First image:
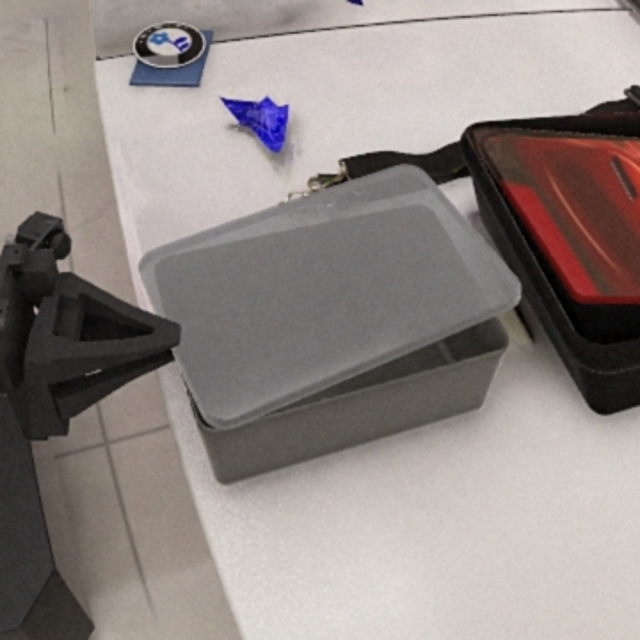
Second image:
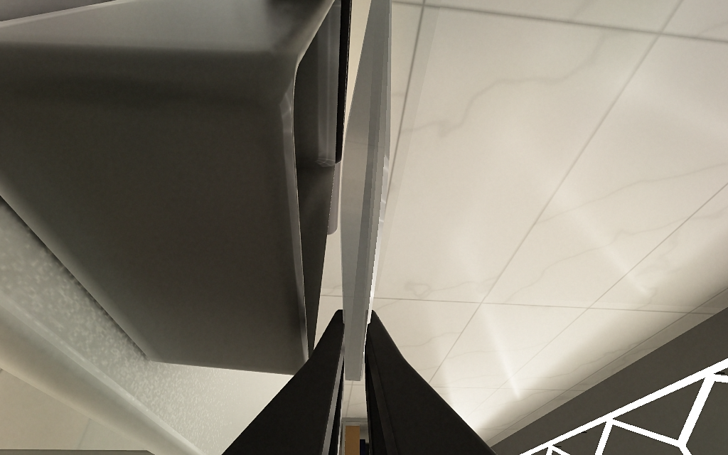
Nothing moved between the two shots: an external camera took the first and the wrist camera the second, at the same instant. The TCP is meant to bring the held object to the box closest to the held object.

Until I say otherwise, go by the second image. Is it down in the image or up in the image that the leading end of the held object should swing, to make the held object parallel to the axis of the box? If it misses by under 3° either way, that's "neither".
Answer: neither
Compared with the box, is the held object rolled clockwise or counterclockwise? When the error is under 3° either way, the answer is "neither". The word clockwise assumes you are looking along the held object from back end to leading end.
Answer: Counterclockwise
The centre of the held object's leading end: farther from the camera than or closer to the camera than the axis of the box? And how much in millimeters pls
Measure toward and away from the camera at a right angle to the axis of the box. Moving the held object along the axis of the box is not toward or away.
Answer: 1.5 mm closer
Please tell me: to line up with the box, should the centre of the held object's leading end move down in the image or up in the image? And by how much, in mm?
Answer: 1.6 mm up
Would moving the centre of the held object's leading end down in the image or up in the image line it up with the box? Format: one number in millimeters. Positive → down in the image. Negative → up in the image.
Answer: -1.6
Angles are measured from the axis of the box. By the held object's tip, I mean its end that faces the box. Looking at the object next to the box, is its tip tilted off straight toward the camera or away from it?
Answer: Its tip is tilted off away from the camera.
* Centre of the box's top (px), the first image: (326, 303)
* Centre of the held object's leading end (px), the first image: (325, 282)
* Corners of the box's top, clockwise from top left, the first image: (150, 259), (428, 201), (516, 348), (200, 436)
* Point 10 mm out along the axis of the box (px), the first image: (327, 292)
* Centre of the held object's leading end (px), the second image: (363, 159)
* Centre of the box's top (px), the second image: (328, 153)
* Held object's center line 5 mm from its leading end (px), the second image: (371, 159)
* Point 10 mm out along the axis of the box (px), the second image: (345, 154)
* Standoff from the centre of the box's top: 20.0 mm
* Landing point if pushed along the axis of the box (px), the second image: (327, 156)
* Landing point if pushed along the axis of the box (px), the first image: (324, 304)
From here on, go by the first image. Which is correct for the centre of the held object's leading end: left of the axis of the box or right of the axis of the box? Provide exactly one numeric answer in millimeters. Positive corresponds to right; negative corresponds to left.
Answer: -1.7
